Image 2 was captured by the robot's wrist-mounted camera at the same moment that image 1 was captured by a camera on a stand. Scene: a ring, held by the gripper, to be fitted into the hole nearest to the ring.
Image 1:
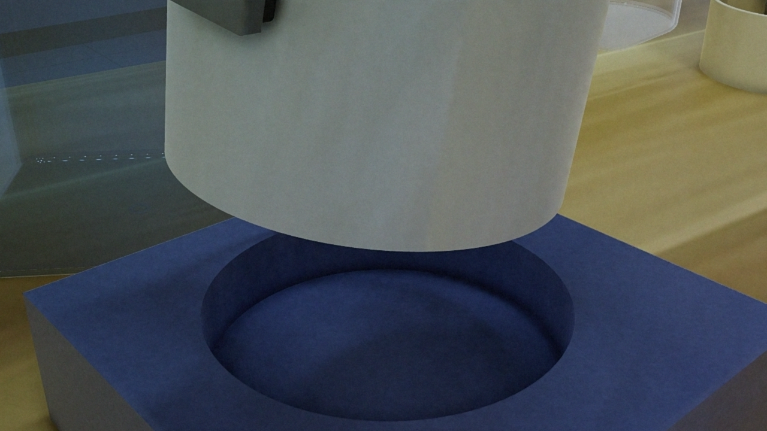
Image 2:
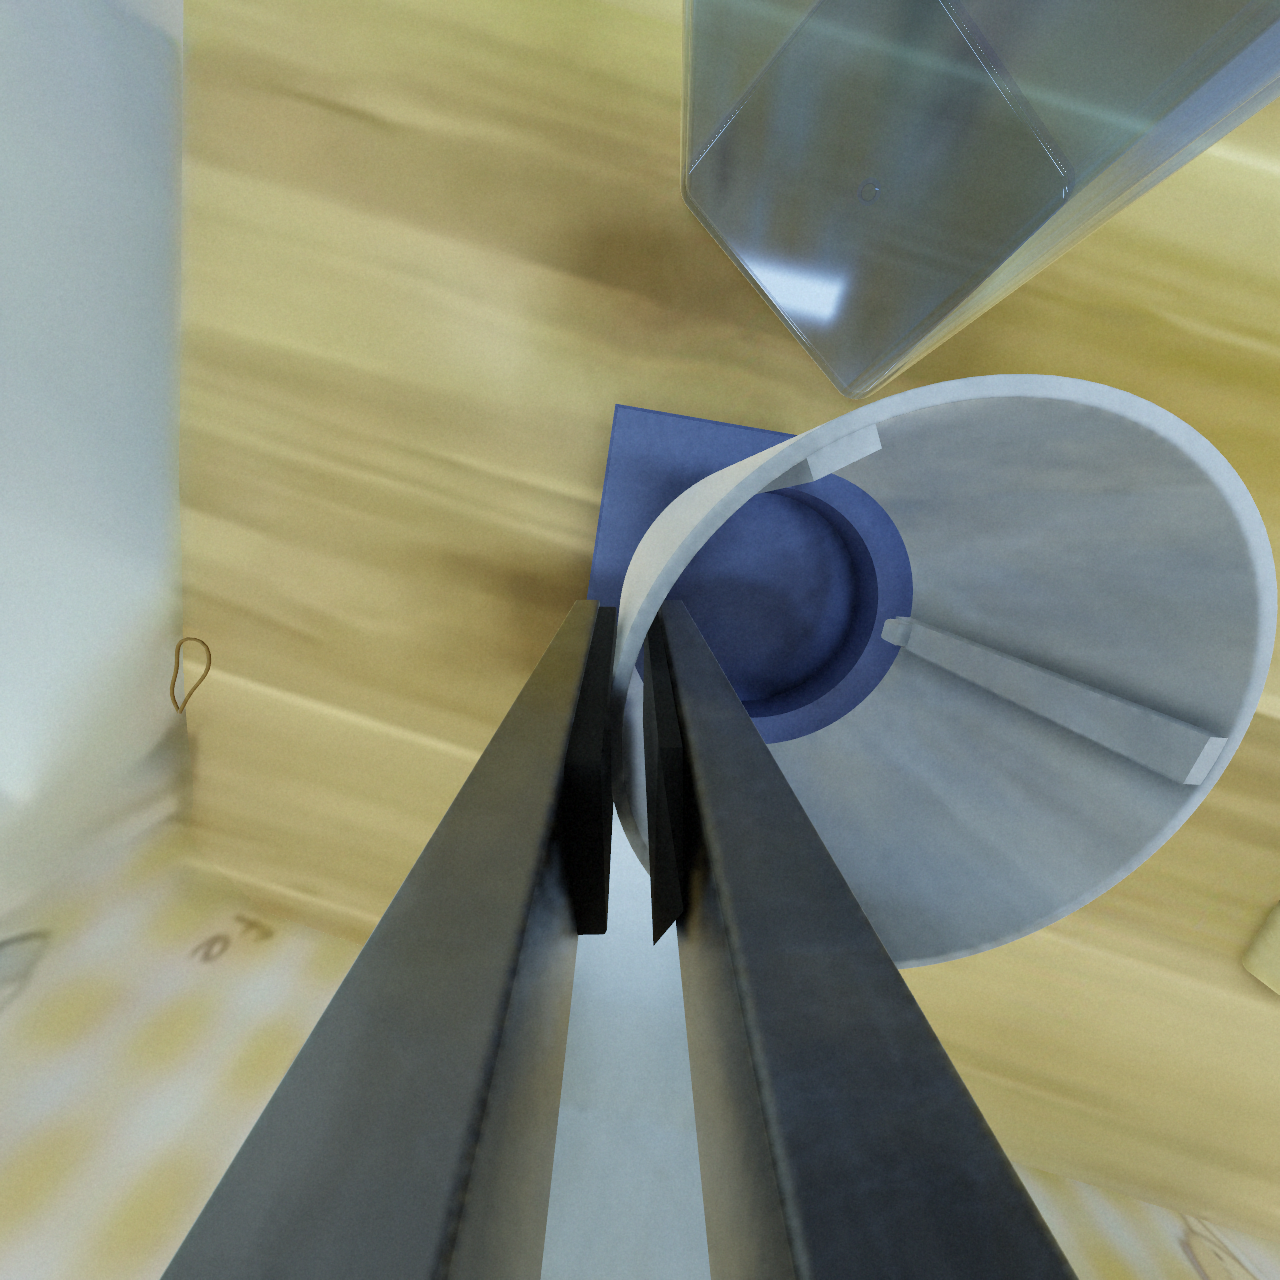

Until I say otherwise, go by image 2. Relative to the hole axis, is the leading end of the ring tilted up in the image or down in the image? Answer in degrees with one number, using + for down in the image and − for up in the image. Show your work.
Leading end at (769, 620)
50 mm back along its center line: (874, 702)
If it were straight, that would be at (844, 679)
The difference has a component of 23.5 px down in the image
At about 6.11 px/mm, that's 23.5 / 6.11 = 3.8 mm
Its back end leans asin(3.8 / 50) = 4° that way, so its leading end points up in the image
Answer: -4
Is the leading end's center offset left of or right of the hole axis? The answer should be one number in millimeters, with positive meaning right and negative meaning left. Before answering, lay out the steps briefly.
Leading end at (769, 620), hole at (755, 609)
Gap along the axis ≈ 35.8 mm
Pushed straight in, it lands at (746, 601)
Its miss has a component of 10.1 px left
Scale that way ≈ 2.81 px/mm
Offset = 10.1 / 2.81 = 3.6 mm
Answer: -3.6
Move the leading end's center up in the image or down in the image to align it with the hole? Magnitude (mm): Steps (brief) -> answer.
Leading end at (769, 620), hole at (755, 609)
Gap along the axis ≈ 35.8 mm
Pushed straight in, it lands at (746, 601)
Its miss has a component of 7.5 px up in the image
Scale that way ≈ 2.74 px/mm
Offset = 7.5 / 2.74 = 2.7 mm
Answer: 2.7 mm down
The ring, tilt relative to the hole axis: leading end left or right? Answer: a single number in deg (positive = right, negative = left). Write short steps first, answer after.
Leading end at (769, 620)
50 mm back along its center line: (874, 702)
If it were straight, that would be at (844, 679)
The difference has a component of 33.9 px right
At about 6.68 px/mm, that's 33.9 / 6.68 = 5.1 mm
Its back end leans asin(5.1 / 50) = 6° that way, so its leading end points left
Answer: -6
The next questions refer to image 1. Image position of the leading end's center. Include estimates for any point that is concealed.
(367, 157)
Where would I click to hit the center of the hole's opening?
(387, 298)
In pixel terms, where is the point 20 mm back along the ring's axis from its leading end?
(378, 65)
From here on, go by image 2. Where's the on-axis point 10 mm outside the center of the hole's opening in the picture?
(761, 614)
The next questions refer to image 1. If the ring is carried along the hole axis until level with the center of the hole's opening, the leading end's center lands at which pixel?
(368, 301)
